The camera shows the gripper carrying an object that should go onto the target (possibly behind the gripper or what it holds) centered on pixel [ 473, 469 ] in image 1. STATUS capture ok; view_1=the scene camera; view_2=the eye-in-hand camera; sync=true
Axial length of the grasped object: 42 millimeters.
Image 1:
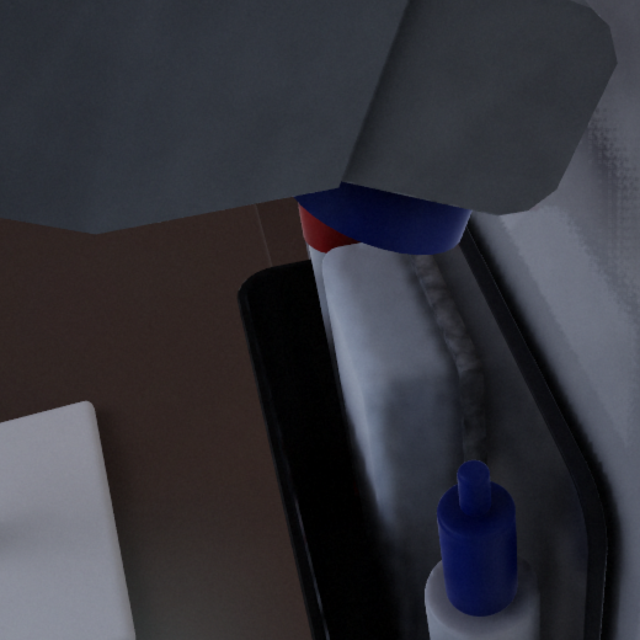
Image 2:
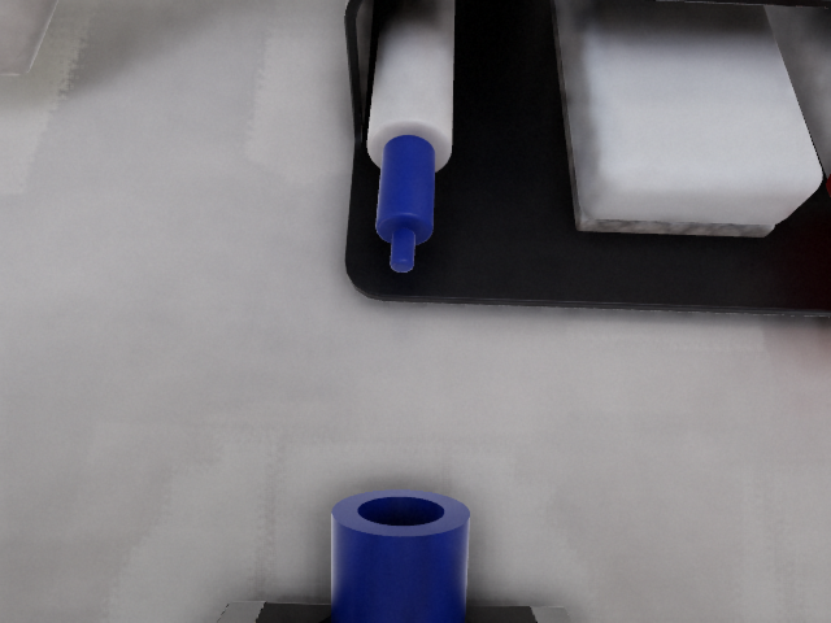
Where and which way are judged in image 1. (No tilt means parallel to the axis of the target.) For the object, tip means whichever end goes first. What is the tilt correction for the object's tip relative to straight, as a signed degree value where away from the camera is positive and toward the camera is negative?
+6.1°

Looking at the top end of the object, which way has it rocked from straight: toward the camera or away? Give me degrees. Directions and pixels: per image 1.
Away from the camera, 6.1°

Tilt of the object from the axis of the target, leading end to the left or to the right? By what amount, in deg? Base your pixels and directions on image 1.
Left, 23.9 degrees

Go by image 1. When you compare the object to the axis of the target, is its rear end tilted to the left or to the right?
Right
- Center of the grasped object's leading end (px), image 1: (375, 200)
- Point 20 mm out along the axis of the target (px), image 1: (466, 358)
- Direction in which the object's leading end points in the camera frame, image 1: [-0.40, 0.75, 0.53]
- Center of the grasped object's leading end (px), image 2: (401, 510)
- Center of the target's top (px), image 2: (401, 268)
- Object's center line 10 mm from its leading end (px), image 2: (399, 583)
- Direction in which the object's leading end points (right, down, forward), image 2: [0.02, -1.00, 0.02]
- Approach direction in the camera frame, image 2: [0.03, -0.90, 0.43]
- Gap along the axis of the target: 43 mm
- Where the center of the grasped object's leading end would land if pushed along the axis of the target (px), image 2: (411, 244)
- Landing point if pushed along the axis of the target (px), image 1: (409, 476)
